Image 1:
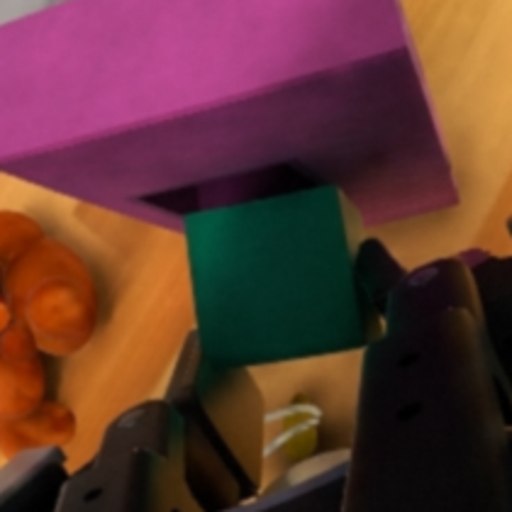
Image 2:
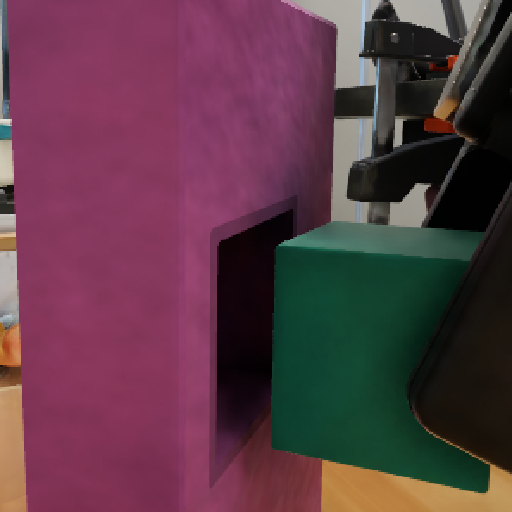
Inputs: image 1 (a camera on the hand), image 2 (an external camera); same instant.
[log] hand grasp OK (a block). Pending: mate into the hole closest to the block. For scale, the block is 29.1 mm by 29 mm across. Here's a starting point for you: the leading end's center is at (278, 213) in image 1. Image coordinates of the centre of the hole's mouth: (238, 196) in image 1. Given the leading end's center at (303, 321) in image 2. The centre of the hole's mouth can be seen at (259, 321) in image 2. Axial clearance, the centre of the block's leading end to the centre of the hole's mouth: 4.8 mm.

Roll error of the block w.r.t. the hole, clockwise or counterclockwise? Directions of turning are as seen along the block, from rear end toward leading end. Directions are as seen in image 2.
Clockwise
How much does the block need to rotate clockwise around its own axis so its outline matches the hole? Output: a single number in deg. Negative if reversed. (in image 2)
-3
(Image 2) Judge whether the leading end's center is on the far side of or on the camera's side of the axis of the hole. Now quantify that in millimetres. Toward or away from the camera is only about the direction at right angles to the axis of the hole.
Far side, 7.2 mm
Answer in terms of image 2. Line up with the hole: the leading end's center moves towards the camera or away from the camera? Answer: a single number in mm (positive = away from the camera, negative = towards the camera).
-7.2
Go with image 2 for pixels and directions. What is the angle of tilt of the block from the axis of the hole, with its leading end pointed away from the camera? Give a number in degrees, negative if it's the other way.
1
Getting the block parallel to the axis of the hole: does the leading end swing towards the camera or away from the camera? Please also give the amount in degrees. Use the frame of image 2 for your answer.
Towards, 1°
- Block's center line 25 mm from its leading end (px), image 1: (298, 337)
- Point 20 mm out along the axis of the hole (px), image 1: (254, 294)
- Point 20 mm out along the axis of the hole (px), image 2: (392, 341)
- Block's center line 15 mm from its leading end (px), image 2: (398, 334)
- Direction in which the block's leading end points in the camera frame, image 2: [-0.93, -0.06, 0.35]
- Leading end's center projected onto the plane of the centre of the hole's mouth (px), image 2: (275, 317)
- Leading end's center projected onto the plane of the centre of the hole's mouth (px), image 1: (274, 190)
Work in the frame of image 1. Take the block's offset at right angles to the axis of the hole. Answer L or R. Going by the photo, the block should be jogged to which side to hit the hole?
L
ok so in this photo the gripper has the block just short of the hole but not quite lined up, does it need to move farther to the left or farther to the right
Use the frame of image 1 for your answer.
farther to the left
